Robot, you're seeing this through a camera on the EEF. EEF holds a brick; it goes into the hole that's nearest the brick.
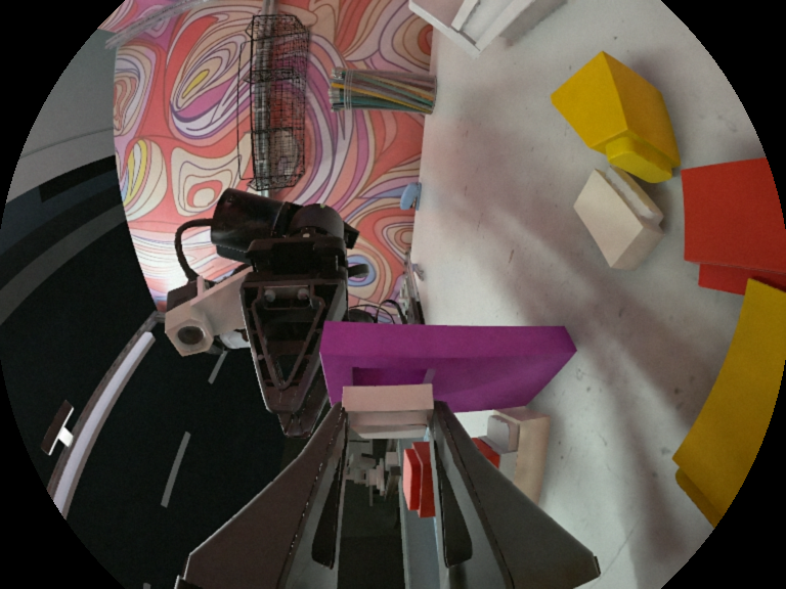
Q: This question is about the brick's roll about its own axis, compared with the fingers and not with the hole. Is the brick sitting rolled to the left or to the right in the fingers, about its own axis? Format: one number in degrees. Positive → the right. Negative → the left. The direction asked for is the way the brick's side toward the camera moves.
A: -6

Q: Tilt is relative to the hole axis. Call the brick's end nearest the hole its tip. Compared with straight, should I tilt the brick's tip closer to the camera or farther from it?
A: Farther from the camera.

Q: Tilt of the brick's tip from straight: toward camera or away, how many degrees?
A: Toward, 8°

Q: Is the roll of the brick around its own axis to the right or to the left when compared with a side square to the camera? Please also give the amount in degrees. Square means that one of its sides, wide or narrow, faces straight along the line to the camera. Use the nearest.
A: Left, 4 deg

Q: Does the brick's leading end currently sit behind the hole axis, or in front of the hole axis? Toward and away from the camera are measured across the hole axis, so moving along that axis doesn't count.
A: In front

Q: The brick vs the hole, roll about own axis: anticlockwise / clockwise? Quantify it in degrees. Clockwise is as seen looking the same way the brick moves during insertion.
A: Anticlockwise, 10 deg

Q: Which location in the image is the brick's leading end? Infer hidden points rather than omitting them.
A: (390, 398)

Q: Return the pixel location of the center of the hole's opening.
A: (390, 388)

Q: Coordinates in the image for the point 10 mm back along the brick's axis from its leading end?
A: (390, 422)

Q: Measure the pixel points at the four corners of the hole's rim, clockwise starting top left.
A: (349, 367), (436, 368), (421, 404), (352, 403)

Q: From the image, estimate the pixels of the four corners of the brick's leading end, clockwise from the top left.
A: (343, 385), (432, 383), (428, 407), (358, 409)

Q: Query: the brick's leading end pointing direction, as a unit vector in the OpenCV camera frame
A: [-0.01, -0.77, 0.64]

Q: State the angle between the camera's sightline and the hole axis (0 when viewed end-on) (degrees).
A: 62 deg

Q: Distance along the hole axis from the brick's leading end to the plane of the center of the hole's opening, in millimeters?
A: 6.2 mm

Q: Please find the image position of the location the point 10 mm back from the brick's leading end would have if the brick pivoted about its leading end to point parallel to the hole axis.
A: (391, 421)

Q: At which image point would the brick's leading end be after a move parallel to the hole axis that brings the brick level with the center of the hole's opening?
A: (390, 385)
